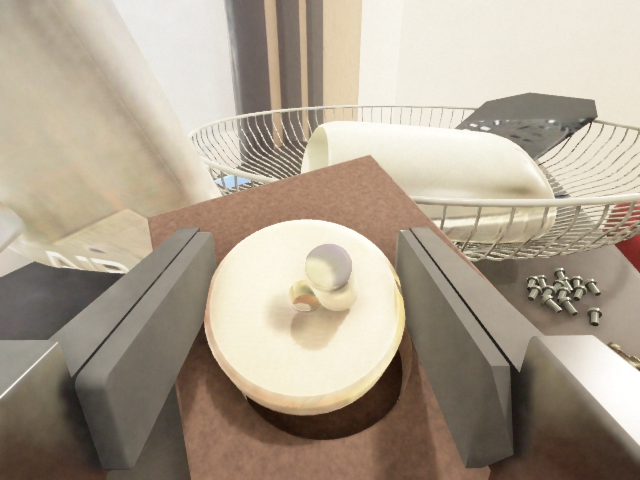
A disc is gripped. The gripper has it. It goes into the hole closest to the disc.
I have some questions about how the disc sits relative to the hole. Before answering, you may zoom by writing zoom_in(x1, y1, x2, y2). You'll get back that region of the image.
zoom_in(160, 100, 520, 460)
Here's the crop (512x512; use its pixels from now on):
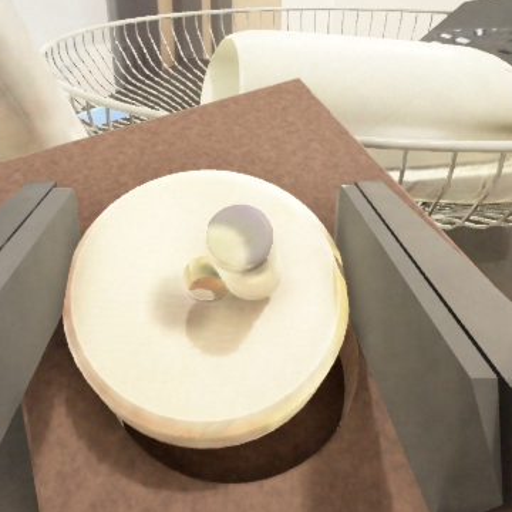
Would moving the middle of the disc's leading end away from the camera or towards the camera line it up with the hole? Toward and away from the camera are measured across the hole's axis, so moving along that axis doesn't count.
Towards
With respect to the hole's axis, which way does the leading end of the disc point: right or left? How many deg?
Left, 1°
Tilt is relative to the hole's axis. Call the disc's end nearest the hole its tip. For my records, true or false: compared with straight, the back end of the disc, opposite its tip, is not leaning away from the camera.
True
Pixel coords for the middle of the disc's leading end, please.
(208, 310)
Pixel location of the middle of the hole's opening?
(230, 340)
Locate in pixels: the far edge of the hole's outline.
(225, 239)
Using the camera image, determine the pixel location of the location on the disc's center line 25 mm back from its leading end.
(204, 230)
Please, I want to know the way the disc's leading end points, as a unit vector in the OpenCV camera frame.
[-0.02, 0.57, 0.82]
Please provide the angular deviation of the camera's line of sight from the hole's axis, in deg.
25°
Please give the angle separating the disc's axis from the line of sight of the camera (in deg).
22°
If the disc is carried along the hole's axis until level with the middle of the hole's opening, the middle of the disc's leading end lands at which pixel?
(209, 325)
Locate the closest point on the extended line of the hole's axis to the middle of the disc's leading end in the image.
(230, 326)
